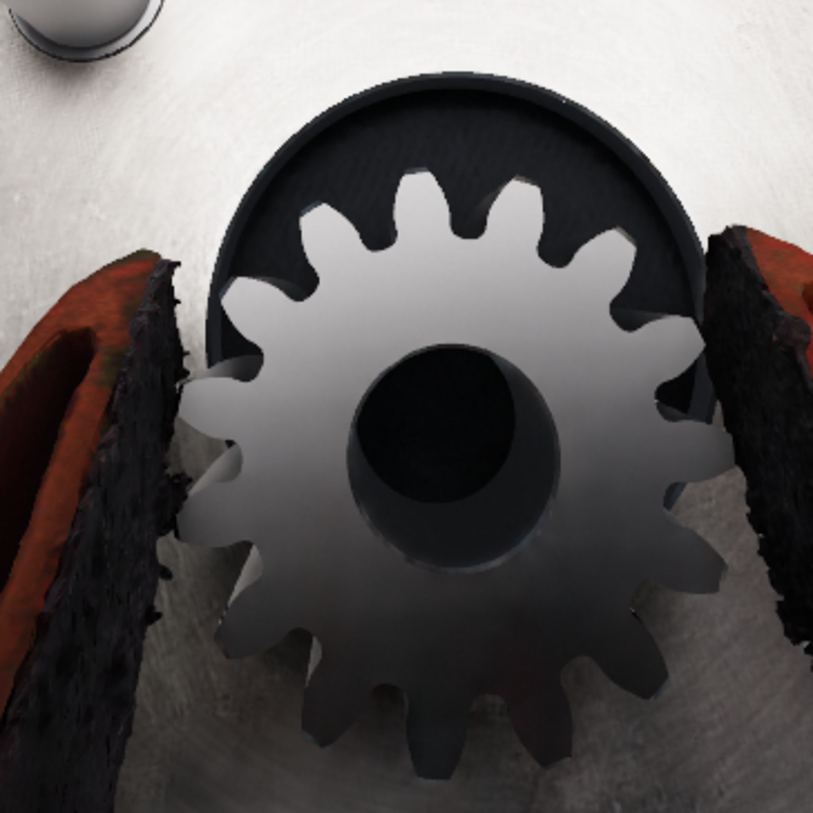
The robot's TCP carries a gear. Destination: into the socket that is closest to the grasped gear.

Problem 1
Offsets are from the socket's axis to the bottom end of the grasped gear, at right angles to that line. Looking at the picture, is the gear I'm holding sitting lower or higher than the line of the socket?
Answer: lower

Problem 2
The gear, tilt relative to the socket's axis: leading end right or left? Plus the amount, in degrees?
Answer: left, 1 degree

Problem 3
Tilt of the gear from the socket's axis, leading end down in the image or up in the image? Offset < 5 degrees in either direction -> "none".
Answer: none

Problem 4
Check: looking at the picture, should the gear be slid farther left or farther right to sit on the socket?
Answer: Farther right

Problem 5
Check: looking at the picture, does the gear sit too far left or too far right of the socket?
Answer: Too far left

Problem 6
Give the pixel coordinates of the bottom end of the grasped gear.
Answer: (435, 416)

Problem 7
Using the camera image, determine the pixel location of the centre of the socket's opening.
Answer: (462, 325)

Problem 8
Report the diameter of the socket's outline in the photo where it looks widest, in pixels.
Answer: 535 px

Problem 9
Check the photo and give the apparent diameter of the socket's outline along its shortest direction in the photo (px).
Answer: 505 px

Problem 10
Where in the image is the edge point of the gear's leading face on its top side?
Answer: (432, 189)

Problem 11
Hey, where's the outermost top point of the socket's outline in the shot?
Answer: (456, 74)

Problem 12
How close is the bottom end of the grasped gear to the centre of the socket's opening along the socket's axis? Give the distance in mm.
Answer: Can't tell exactly from nearly end-on: roughly 0 to 6 mm. A side view would help.

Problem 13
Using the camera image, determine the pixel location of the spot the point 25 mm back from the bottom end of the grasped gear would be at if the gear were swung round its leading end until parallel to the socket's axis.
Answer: (446, 448)

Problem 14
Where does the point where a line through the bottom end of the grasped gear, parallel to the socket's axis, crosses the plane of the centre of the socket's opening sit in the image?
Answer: (434, 413)
